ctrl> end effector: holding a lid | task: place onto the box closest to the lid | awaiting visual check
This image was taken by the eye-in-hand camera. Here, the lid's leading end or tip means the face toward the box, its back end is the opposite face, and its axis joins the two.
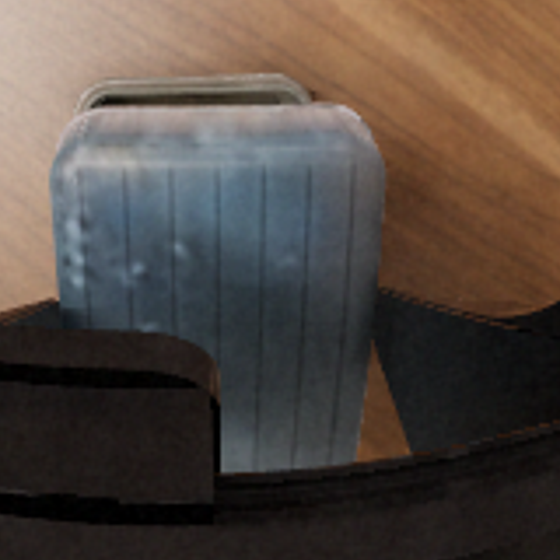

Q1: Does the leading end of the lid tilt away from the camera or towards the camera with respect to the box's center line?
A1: Towards
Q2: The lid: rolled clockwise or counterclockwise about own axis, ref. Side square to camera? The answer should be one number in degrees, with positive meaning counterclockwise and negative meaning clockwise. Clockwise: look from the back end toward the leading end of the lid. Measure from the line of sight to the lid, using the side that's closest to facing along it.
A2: -2
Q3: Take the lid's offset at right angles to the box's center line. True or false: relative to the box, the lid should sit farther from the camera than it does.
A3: False
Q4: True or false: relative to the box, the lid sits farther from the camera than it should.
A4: True
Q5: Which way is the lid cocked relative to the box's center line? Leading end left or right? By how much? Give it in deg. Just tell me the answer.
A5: Right, 8°
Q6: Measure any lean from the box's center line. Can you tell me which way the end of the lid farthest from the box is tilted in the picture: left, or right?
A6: Left
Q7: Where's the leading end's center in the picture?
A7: (216, 318)
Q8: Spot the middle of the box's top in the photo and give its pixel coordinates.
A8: (200, 262)
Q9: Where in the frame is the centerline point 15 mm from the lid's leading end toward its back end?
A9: (218, 349)
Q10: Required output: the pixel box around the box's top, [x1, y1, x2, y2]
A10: [78, 82, 310, 415]
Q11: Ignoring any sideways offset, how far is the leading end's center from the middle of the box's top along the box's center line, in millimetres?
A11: Unclear from this far: probably 26 to 49 mm. A closer look would help.
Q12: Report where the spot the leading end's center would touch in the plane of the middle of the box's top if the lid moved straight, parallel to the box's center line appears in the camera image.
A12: (202, 274)
